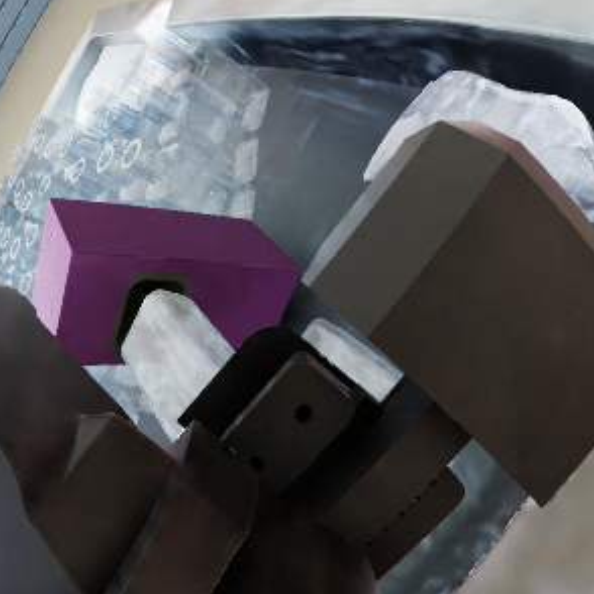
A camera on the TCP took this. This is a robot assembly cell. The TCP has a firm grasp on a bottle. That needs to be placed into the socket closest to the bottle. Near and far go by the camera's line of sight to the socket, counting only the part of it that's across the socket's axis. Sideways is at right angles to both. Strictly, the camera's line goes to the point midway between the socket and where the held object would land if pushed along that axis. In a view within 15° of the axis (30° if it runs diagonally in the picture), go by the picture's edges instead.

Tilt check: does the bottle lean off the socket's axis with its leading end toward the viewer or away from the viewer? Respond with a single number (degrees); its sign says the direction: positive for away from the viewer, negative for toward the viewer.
2

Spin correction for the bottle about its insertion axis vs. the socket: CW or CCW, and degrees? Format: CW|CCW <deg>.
CCW 13

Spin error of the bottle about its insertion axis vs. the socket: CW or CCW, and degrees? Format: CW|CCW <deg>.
CW 13

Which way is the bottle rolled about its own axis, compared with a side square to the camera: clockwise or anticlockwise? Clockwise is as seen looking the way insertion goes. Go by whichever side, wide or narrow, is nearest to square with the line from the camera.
anticlockwise

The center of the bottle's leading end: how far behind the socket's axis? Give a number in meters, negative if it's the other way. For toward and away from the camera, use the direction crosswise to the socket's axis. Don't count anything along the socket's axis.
0.0028

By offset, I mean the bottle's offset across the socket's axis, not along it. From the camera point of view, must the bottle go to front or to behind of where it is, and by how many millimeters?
To front, 2.8 mm

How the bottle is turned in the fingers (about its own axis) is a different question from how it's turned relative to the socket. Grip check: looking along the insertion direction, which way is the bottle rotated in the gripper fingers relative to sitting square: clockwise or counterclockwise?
Counterclockwise

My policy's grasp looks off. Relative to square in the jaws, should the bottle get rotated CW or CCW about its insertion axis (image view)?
CW

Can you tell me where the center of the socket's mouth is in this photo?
x=149, y=317

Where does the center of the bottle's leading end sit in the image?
x=154, y=326

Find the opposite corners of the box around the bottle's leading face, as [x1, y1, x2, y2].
[120, 288, 189, 360]

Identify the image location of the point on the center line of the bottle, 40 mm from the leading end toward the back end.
x=196, y=385

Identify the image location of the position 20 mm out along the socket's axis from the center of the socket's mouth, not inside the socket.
x=166, y=346

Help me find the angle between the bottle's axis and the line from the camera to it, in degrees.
41 deg

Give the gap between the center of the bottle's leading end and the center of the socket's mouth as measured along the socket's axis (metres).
0.0031 m

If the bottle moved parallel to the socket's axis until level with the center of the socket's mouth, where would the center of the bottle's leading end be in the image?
x=152, y=321

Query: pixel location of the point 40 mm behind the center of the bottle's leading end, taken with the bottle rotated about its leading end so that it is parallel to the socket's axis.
x=190, y=390

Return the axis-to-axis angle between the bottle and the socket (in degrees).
4 deg
